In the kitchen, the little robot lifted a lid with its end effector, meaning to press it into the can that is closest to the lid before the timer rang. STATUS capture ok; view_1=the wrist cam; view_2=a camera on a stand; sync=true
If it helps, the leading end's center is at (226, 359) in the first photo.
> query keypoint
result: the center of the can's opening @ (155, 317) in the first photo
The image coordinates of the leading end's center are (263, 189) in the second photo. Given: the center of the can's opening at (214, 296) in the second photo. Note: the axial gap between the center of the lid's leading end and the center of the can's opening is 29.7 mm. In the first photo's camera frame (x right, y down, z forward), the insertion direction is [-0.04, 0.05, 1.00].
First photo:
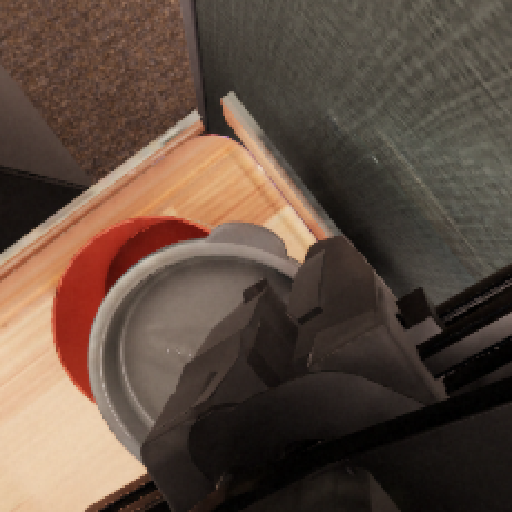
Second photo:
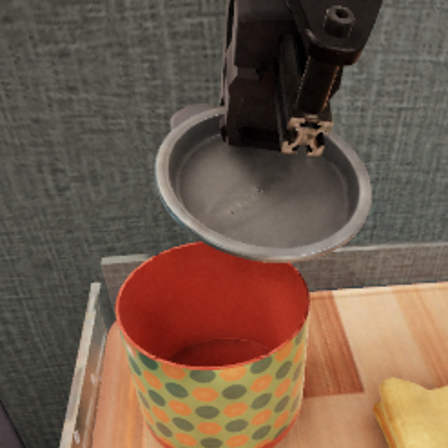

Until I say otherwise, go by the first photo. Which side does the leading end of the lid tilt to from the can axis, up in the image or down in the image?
up
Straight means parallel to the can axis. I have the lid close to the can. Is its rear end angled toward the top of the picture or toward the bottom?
Bottom
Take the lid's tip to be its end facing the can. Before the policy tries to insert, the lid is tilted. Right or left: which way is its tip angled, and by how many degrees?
Right, 8 degrees
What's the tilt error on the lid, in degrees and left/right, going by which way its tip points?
8° right
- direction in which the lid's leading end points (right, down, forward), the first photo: [0.09, -0.18, 0.98]
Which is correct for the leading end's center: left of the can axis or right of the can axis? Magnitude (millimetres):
right, 23.0 mm
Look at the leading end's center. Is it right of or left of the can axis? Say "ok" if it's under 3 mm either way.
right
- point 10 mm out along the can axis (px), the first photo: (149, 324)
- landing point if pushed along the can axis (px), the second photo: (263, 264)
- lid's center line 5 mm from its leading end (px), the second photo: (266, 177)
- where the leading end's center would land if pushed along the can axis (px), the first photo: (229, 333)
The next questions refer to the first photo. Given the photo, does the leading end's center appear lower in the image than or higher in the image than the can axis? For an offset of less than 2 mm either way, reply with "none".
lower
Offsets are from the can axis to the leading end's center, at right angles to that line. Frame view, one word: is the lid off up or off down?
down
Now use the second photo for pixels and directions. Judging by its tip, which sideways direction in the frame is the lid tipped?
Left
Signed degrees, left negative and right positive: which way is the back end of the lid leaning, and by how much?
+7°
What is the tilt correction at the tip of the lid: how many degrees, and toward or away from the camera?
14° toward the camera
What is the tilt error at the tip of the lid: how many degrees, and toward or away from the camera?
14° away from the camera
